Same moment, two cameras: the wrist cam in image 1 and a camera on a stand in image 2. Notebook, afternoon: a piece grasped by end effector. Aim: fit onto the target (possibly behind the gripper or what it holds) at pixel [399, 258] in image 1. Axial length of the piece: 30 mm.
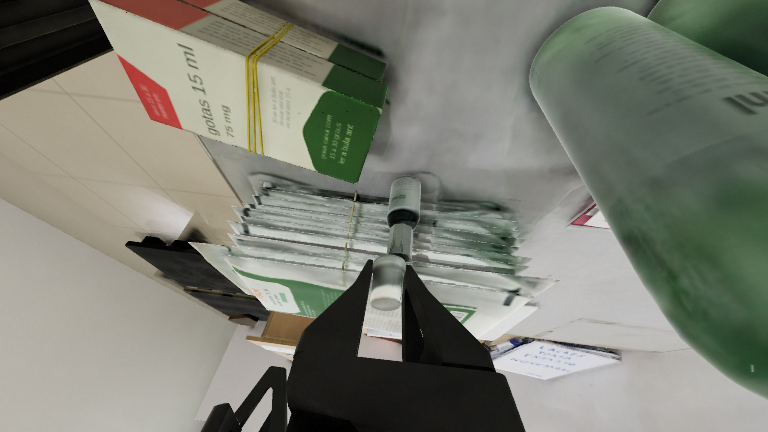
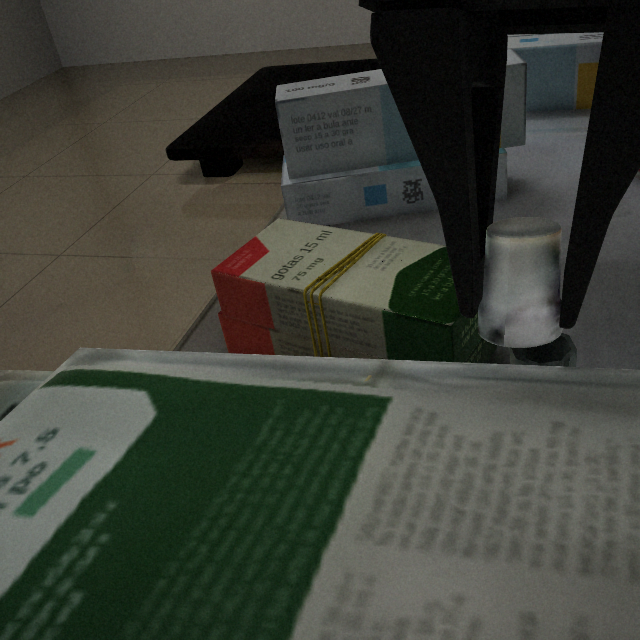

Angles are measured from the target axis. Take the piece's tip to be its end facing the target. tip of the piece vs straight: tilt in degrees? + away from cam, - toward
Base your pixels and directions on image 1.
+10°
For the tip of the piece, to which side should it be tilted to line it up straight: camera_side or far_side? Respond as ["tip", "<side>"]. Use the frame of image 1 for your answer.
["tip", "camera_side"]
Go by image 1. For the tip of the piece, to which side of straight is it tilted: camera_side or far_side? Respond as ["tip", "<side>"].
["tip", "far_side"]
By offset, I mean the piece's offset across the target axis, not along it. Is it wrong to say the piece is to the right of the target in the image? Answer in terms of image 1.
Yes
